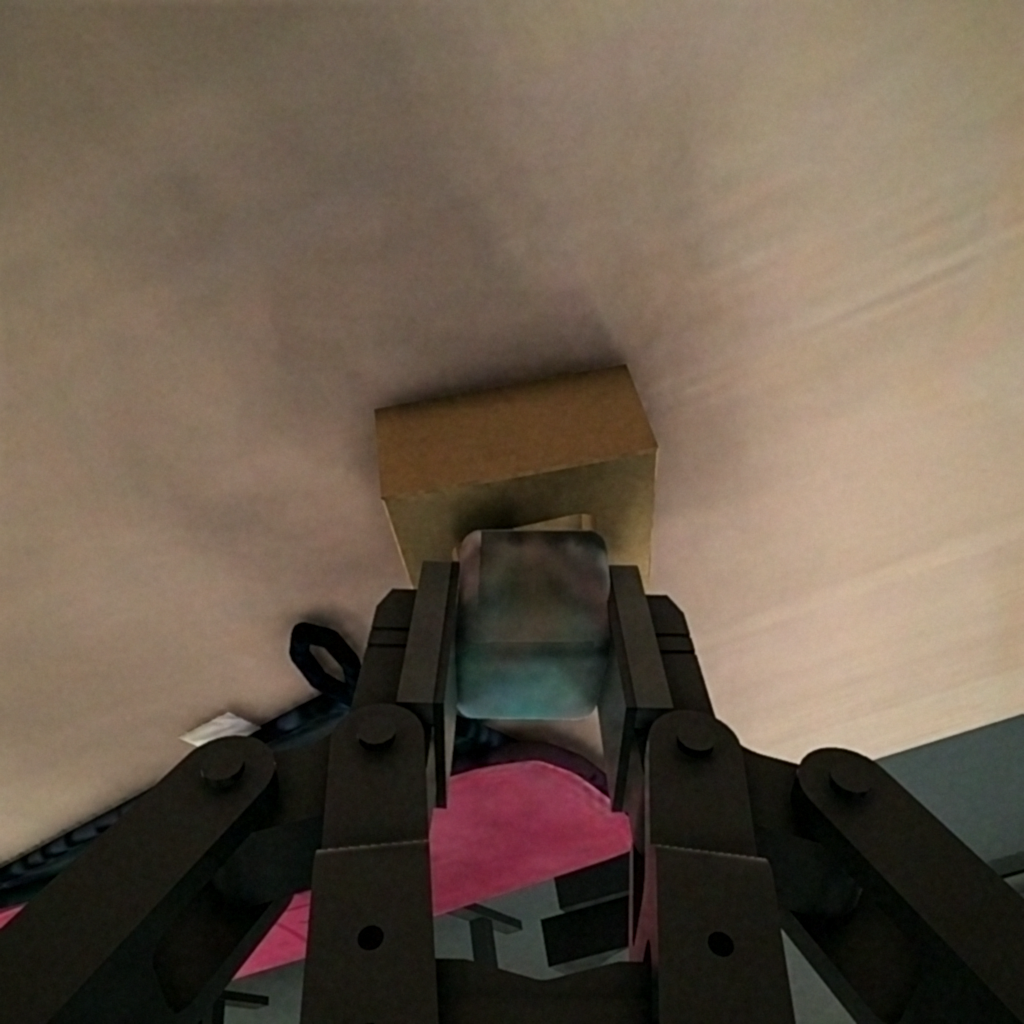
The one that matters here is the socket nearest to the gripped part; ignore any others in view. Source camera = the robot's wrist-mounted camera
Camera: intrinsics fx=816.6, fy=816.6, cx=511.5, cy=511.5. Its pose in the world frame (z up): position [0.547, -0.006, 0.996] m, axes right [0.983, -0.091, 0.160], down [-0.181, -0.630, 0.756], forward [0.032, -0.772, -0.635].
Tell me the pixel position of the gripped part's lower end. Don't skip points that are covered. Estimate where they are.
(529, 566)
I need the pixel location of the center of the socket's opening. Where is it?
(528, 570)
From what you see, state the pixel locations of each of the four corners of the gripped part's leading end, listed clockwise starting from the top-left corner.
(464, 519), (604, 524), (587, 607), (464, 603)
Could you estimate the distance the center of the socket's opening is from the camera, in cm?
16.2 cm
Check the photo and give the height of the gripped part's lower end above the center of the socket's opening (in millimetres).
4.6 mm
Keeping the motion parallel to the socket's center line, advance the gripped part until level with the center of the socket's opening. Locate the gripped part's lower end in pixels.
(525, 547)
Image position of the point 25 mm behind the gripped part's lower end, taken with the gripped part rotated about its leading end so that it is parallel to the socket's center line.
(555, 685)
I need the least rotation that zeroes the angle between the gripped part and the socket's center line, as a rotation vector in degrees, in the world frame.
[1, 10, 0]
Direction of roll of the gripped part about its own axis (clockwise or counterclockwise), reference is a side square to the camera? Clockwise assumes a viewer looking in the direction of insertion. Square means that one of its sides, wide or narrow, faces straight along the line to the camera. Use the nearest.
clockwise
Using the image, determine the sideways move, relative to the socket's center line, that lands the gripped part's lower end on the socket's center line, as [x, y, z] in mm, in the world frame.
[-0.1, -7.8, 0.0]
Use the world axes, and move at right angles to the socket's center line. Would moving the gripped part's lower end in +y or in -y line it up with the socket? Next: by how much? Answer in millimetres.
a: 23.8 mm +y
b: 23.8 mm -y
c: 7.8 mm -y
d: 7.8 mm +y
c
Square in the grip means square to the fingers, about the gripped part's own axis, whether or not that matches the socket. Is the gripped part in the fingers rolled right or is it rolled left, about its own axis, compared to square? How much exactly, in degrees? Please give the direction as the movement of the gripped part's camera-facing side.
right, 1.3°
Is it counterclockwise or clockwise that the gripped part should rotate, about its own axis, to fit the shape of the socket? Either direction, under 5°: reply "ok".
counterclockwise
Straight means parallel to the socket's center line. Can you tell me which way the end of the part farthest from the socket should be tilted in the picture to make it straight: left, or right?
Right
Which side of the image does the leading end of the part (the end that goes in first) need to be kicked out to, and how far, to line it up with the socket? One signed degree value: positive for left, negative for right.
9.7°
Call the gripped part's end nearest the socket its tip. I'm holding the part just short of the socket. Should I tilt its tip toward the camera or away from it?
Toward the camera.
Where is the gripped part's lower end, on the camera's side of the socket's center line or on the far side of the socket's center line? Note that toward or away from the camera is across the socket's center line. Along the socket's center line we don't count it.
camera's side
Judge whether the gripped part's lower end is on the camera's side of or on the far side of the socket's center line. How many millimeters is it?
camera's side, 7.7 mm
